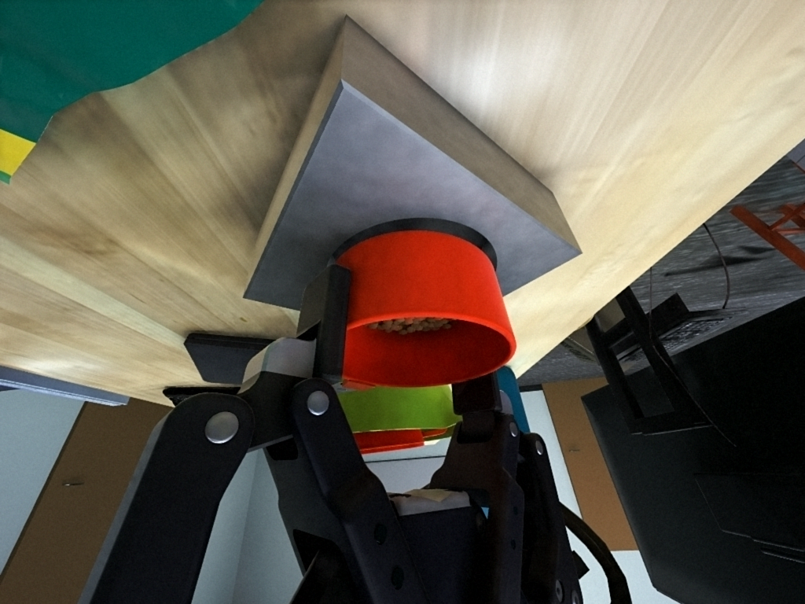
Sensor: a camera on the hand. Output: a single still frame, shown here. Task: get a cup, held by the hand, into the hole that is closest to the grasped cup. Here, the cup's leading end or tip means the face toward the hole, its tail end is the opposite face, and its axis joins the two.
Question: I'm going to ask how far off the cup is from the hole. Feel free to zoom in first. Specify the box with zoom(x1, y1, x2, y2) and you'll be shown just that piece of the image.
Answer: zoom(240, 100, 580, 440)
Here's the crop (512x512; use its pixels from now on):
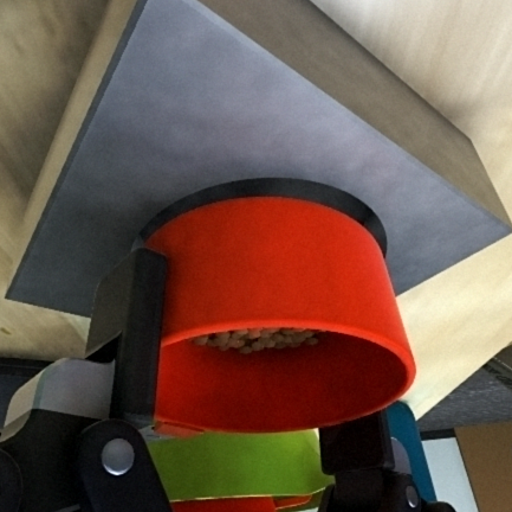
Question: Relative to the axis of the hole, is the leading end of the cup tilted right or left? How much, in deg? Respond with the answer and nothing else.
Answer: right, 3°
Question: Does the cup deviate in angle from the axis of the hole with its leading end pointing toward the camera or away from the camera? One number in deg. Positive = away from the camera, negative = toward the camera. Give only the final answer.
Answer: +2
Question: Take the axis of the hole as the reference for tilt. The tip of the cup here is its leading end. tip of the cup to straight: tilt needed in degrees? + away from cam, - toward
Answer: -2°
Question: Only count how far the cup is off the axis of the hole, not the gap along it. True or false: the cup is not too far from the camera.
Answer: True
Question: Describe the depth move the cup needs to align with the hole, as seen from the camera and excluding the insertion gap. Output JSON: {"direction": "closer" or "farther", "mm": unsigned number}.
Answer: {"direction": "farther", "mm": 4.6}
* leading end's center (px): [258, 285]
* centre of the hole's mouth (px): [258, 272]
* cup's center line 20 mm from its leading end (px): [260, 346]
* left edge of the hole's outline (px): [135, 285]
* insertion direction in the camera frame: [-0.07, -0.86, 0.50]
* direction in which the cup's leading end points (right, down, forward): [-0.02, -0.85, 0.53]
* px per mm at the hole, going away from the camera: 1.8
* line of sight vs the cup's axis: 56°
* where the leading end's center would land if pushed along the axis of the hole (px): [256, 264]
